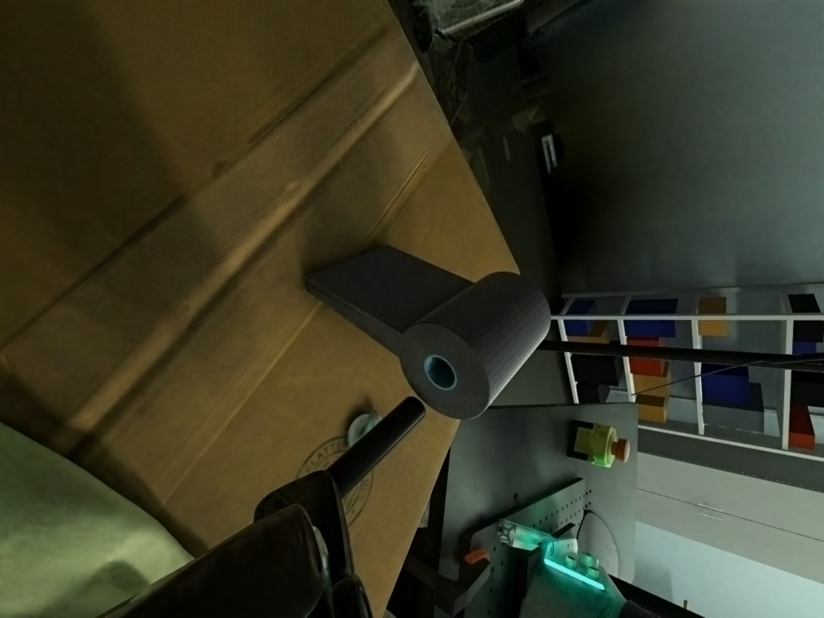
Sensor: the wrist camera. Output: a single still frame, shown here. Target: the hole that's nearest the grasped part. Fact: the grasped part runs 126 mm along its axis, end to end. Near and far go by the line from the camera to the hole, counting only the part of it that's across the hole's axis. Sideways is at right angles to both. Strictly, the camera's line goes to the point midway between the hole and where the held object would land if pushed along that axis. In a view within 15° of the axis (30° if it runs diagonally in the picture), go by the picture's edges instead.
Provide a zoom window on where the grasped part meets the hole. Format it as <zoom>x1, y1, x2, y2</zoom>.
<zoom>340, 340, 500, 500</zoom>
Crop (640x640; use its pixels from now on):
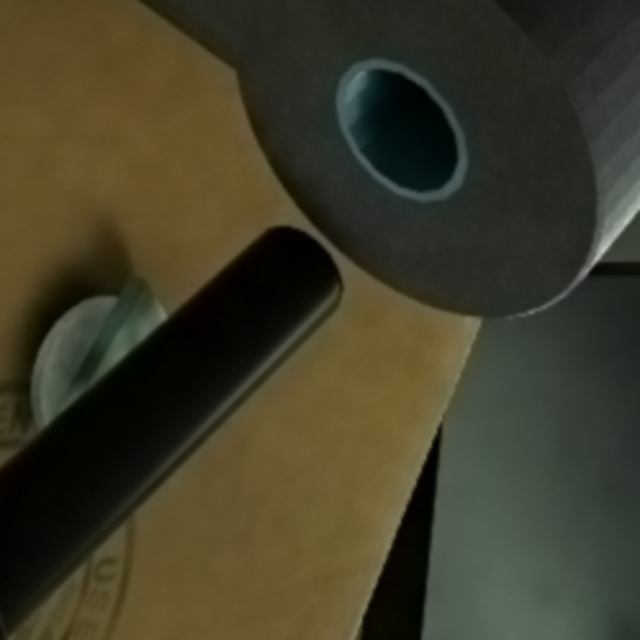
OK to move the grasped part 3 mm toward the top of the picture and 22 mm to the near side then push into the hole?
No. Swing the grasped part's tail end 3° to the near side, pivoting on its leading end. Then make that move, and push it straight in.
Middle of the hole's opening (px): (399, 131)
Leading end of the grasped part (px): (310, 261)
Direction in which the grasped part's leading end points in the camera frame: [0.64, -0.42, 0.64]
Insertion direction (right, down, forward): [0.62, -0.38, 0.68]
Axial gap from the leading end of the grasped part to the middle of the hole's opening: 1 mm
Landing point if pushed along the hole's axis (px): (316, 255)
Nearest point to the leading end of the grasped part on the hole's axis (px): (392, 137)
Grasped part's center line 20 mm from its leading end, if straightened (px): (175, 388)
